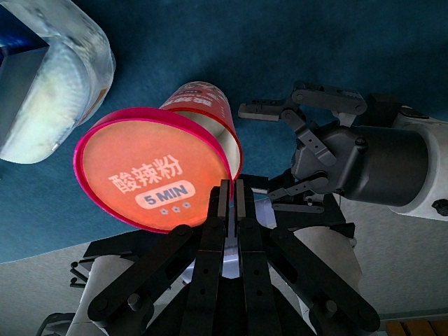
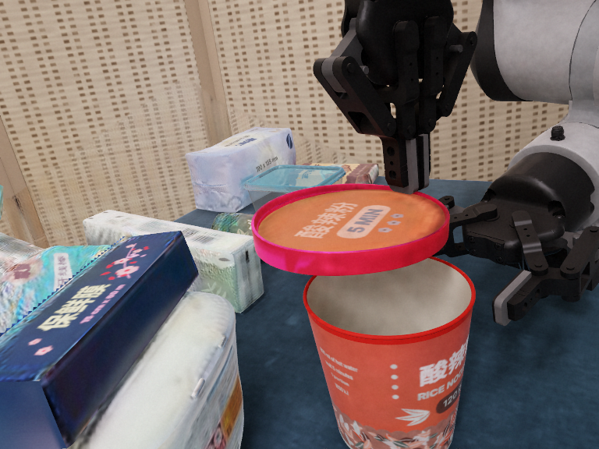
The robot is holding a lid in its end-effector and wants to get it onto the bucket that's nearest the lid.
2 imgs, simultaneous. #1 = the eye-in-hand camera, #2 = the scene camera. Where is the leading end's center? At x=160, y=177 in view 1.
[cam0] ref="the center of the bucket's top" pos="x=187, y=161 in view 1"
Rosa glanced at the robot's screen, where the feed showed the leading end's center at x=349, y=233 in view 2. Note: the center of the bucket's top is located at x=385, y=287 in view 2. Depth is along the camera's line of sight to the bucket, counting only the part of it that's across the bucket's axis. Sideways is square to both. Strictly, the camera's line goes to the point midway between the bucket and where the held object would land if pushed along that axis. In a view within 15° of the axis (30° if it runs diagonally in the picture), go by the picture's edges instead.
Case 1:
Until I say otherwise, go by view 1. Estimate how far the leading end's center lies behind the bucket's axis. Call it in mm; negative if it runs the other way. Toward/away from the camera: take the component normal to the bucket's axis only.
-7.9
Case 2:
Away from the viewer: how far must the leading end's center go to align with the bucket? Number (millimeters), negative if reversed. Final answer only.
7.9
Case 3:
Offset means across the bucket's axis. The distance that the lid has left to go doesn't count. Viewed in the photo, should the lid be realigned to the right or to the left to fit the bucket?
Right
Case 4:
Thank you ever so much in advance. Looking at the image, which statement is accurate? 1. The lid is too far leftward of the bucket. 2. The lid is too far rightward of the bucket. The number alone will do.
1
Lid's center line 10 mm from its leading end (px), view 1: x=157, y=185
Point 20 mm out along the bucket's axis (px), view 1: x=184, y=174
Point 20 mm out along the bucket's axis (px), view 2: x=384, y=260
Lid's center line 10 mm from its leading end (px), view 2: x=347, y=219
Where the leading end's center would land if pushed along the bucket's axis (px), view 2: x=353, y=289
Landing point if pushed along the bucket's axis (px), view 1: x=170, y=149
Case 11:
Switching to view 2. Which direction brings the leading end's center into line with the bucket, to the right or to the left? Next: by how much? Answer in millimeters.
20.9 mm right
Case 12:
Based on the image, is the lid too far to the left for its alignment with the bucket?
Yes
